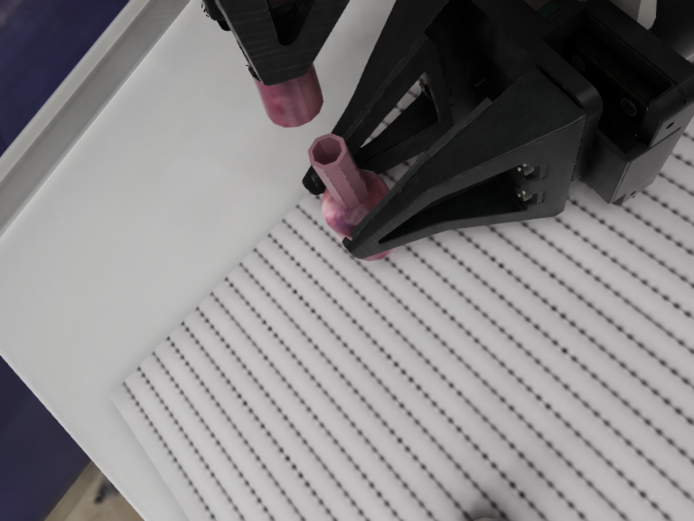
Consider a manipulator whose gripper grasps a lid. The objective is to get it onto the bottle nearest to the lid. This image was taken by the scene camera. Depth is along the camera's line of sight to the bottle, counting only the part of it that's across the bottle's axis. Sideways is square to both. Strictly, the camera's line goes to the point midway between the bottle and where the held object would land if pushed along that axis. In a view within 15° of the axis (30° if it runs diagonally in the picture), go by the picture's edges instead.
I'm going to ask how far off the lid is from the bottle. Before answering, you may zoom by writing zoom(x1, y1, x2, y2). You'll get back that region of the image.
zoom(250, 40, 380, 170)
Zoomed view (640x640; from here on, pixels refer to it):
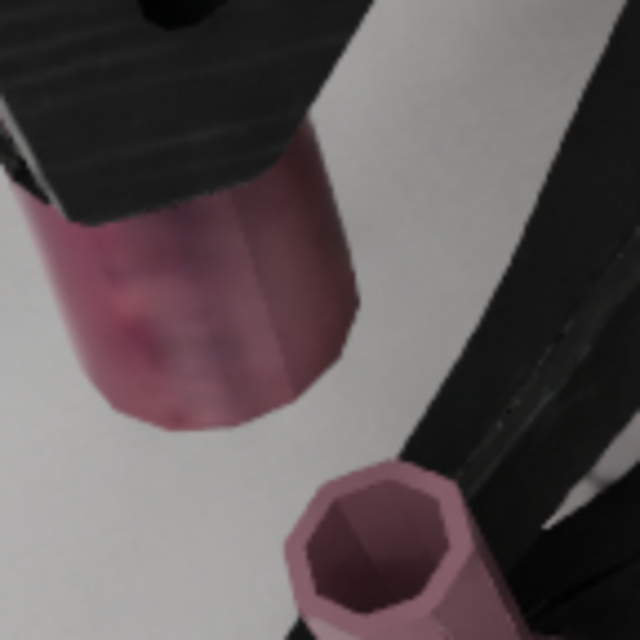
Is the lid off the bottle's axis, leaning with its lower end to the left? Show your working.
Lower end at x=221, y=327
10 mm back along its center line: x=177, y=195
If it were straight, that would be at x=152, y=212
The difference has a component of 30.4 px to the right
At about 18.98 px/mm, that's 30.4 / 18.98 = 1.6 mm
Its top leans asin(1.6 / 10) = 9° that way, so its lower end points to the left
Answer: yes
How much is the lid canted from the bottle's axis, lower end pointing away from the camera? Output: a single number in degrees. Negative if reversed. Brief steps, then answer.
If it were straight, the lid would be seen about 42° from end-on
It's seen about 44° from end-on
Its top leans 44 - 42 = 2° further from the camera, so its lower end points nearer to the camera
Answer: -2
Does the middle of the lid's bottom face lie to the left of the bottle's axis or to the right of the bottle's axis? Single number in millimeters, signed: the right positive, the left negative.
-1.3
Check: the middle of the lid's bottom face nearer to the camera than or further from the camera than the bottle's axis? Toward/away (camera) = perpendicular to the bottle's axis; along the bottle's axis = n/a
further
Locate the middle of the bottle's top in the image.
x=377, y=545
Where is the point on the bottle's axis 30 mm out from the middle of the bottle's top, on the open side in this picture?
x=194, y=232
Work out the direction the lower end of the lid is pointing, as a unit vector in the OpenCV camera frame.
[0.13, 0.41, 0.90]
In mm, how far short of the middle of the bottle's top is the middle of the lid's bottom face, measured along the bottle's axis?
15.4 mm
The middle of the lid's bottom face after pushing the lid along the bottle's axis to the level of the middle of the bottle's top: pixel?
x=310, y=475
